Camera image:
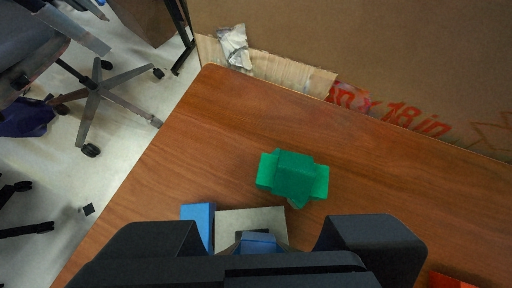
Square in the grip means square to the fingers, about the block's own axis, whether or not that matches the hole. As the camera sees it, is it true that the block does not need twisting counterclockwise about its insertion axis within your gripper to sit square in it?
No
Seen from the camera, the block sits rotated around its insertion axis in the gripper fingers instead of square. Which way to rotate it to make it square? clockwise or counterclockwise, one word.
counterclockwise
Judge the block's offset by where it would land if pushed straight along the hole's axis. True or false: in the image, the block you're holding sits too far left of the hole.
False
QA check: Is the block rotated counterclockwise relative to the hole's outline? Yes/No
No
